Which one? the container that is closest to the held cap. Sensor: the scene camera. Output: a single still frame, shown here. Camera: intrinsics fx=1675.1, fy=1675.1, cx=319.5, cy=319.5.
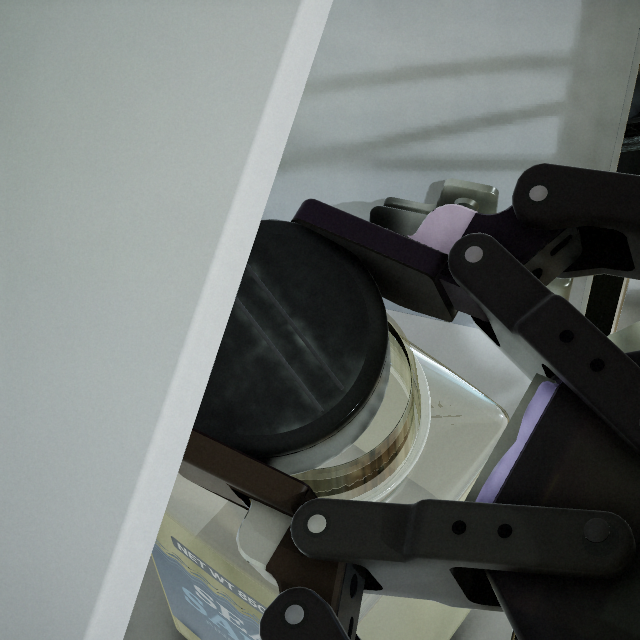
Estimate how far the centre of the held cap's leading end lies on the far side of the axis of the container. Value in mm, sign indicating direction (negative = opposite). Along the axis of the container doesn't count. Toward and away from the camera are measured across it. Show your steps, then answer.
Leading end at (270, 362), container at (311, 377)
Gap along the axis ≈ 6.2 mm
Pushed straight on, it lands at (272, 374)
Its miss has a component of 6.7 px farther from the camera
Scale that way ≈ 3.89 px/mm
Offset = 6.7 / 3.89 = 1.7 mm
So: 1.7
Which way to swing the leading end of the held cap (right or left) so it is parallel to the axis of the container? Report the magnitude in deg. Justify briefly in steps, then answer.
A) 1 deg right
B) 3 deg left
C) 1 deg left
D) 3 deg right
Leading end at (270, 362)
10 mm back along its center line: (265, 347)
If it were straight, that would be at (267, 341)
The difference has a component of 2.2 px left
At about 4.51 px/mm, that's 2.2 / 4.51 = 0.5 mm
Its top leans asin(0.5 / 10) = 3° that way, so its leading end points right
So: B
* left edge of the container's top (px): (205, 388)
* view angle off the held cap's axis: 21 deg
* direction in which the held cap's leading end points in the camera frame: [0.07, 0.36, 0.93]
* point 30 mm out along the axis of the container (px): (306, 314)
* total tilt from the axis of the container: 7 deg
